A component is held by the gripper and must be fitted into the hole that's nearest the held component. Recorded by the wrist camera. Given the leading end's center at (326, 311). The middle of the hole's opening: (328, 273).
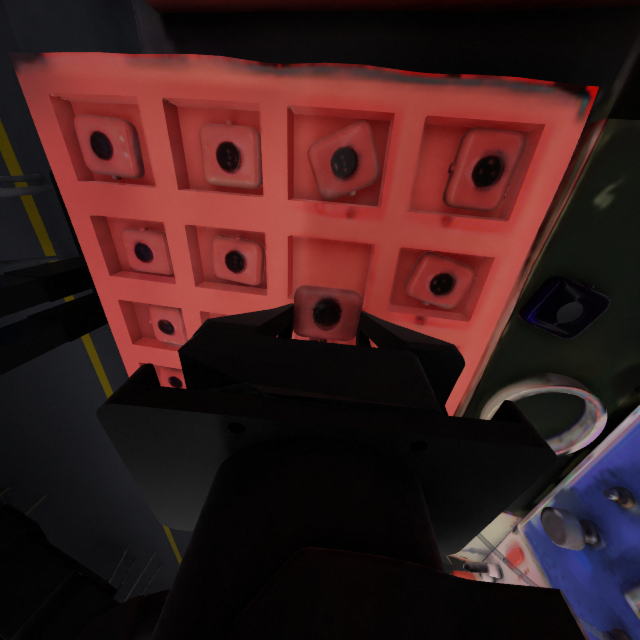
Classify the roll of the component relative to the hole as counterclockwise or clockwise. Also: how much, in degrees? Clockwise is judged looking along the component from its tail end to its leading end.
Clockwise, 1°
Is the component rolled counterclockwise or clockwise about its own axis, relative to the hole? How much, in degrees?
Clockwise, 1°
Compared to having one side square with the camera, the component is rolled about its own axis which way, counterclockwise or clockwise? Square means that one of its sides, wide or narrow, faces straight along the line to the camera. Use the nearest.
Clockwise
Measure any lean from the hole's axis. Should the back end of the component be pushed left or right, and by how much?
Left, 6°
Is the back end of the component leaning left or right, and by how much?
Right, 6°
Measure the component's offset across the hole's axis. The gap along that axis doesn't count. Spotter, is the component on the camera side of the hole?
No
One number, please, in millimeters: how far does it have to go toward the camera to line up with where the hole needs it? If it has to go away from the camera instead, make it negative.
+13 mm
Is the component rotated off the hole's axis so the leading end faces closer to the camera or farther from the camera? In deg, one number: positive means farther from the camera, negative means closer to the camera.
-2
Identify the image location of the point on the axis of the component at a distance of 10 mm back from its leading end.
(326, 319)
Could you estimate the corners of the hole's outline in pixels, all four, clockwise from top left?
(287, 234), (376, 244), (364, 308), (286, 298)
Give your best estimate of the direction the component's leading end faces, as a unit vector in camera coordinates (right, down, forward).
[0.05, -0.51, 0.86]
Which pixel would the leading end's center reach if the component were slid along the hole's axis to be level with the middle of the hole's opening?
(332, 292)
